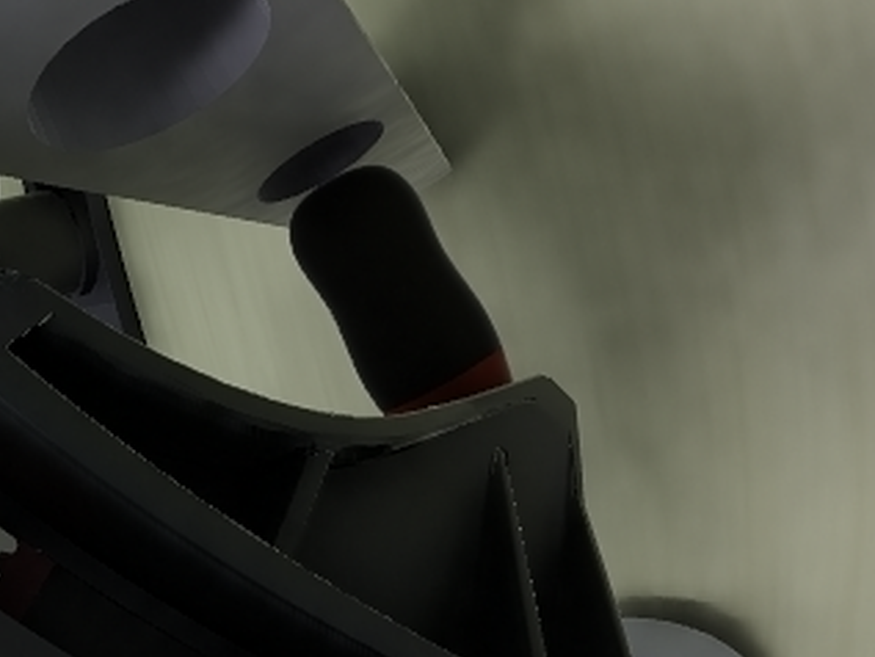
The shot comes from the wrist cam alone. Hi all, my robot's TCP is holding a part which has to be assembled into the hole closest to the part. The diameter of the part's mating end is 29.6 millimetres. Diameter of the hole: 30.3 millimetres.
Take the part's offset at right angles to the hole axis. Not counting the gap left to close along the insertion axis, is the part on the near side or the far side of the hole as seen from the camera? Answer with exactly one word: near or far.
far
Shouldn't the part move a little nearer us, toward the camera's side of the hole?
Yes
